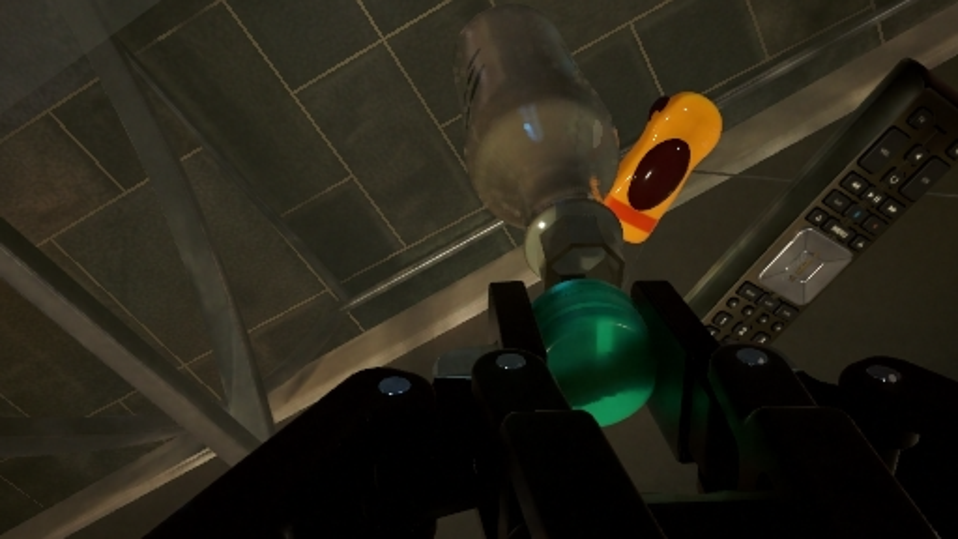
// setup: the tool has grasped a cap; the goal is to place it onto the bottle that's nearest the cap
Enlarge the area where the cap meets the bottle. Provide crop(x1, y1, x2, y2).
crop(350, 120, 680, 450)
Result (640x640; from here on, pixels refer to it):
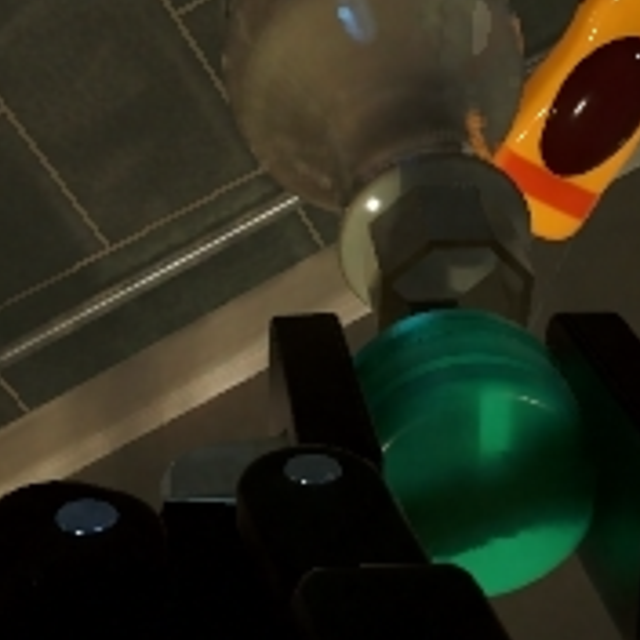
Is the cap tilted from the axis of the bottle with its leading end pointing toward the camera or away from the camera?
Away
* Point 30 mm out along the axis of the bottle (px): (506, 457)
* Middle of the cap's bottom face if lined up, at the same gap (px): (506, 454)
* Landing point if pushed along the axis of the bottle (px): (403, 265)
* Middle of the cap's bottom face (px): (447, 413)
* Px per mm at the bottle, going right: 8.0
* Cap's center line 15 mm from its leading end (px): (472, 490)
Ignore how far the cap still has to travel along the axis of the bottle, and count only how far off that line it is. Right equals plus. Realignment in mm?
4.7 mm
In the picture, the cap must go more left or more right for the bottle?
More right
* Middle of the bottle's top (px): (455, 304)
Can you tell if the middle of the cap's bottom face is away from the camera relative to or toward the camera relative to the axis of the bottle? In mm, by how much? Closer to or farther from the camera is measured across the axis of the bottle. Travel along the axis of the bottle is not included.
Toward, 8.1 mm
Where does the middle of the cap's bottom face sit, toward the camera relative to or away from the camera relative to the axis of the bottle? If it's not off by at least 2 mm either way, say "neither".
Toward
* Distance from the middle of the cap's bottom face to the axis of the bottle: 9.4 mm
